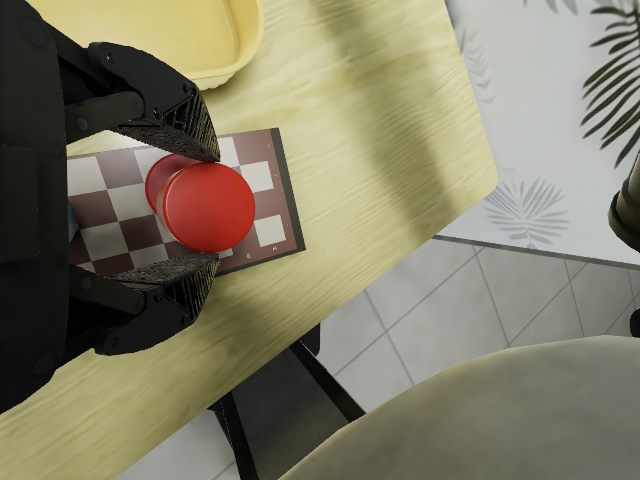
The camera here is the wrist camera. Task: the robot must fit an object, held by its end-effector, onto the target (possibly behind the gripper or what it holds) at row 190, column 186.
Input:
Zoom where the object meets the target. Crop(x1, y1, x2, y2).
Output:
crop(90, 110, 270, 290)
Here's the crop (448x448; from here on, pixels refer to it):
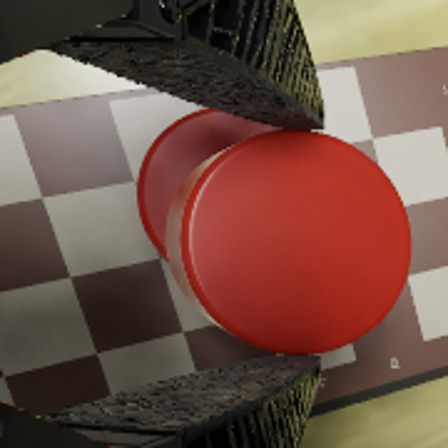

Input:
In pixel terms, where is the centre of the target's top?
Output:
(241, 199)

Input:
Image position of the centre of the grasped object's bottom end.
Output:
(272, 242)

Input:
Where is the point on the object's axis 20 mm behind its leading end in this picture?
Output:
(290, 243)

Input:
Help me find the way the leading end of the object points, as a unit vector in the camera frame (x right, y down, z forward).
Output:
[-0.54, -0.10, 0.84]

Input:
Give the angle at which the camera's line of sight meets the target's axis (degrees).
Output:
2.8

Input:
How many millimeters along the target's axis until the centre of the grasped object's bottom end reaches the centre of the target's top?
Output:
Hard to tell from nearly end-on: roughly 12 to 38 mm. A side view would settle it.

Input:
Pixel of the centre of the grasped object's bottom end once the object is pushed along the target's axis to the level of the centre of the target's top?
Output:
(268, 240)

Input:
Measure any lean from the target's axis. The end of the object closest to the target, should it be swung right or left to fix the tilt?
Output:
It should be swung right.

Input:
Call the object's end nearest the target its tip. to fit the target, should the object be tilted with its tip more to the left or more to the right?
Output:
right

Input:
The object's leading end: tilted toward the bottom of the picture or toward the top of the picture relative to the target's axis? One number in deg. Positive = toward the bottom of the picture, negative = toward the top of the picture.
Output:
0.4

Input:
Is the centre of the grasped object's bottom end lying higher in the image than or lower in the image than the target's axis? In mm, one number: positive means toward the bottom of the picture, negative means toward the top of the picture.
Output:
12.1

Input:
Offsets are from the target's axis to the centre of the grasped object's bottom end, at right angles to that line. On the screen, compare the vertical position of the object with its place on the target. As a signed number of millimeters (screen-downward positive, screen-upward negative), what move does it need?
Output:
-12.1 mm

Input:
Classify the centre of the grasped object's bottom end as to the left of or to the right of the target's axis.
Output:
Right

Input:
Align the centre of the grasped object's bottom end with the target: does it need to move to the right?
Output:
No

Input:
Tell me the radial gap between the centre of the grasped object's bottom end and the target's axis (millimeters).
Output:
13.9

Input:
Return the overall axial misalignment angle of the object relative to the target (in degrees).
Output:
7.7
